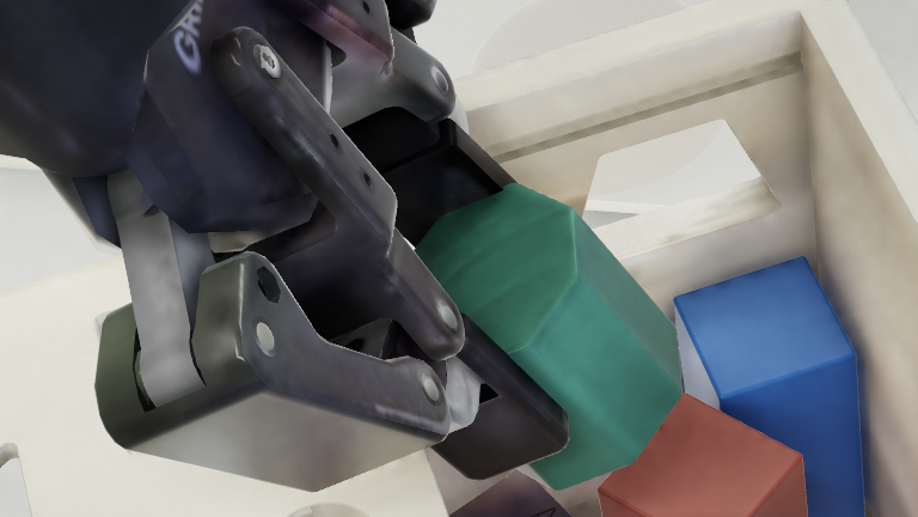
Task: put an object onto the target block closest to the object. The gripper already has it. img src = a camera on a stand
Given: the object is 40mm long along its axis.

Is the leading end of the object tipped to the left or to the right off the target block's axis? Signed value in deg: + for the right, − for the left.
23
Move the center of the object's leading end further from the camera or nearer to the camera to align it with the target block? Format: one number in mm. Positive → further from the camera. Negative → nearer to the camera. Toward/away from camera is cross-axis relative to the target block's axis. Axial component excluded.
9
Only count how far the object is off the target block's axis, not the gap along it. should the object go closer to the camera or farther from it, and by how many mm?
farther from the camera, 9 mm
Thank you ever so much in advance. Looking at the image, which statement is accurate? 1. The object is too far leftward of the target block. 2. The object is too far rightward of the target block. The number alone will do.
1
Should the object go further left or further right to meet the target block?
right
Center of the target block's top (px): [699, 470]
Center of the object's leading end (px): [589, 394]
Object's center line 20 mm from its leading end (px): [535, 337]
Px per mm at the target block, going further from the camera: 4.1
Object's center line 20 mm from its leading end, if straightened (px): [577, 325]
